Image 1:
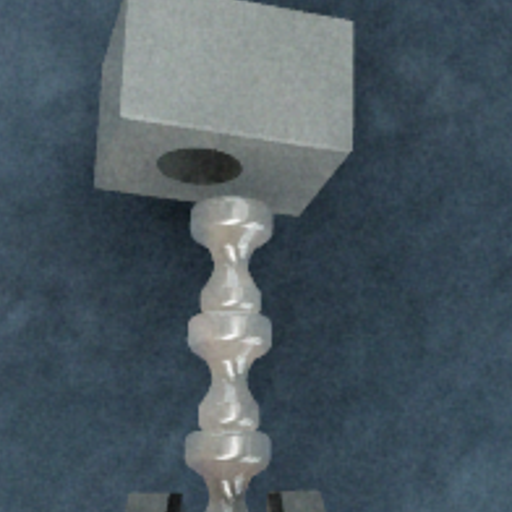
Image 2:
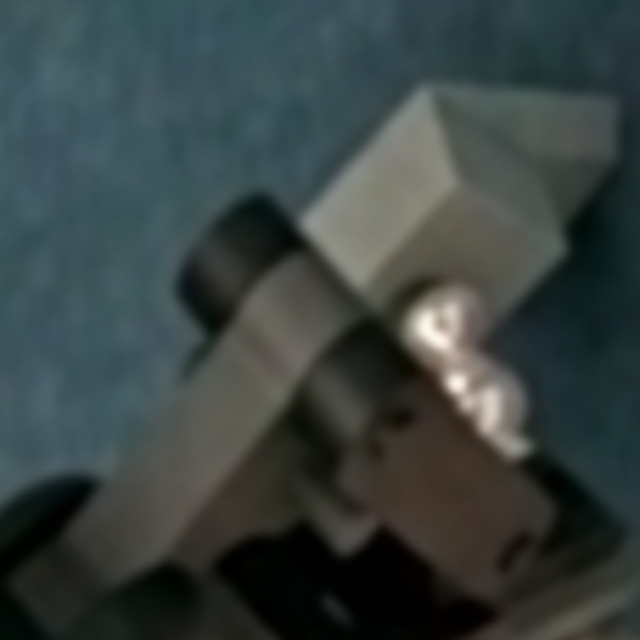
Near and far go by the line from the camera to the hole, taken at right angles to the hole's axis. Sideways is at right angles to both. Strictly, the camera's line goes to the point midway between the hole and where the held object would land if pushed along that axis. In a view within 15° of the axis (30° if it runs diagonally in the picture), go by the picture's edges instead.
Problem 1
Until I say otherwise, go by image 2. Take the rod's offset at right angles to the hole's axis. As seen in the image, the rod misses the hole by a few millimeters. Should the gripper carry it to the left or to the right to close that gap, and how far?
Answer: To the left, 2.9 mm
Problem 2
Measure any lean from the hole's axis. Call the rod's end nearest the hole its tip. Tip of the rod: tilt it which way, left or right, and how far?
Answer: 5° to the right
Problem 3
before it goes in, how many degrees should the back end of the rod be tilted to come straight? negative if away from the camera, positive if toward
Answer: +3°
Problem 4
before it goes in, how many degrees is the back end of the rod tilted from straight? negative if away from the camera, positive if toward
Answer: -3°
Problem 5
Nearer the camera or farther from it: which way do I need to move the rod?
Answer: Farther from it.
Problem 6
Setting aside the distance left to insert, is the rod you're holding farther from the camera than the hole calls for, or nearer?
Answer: Nearer
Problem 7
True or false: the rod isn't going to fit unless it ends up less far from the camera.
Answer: False
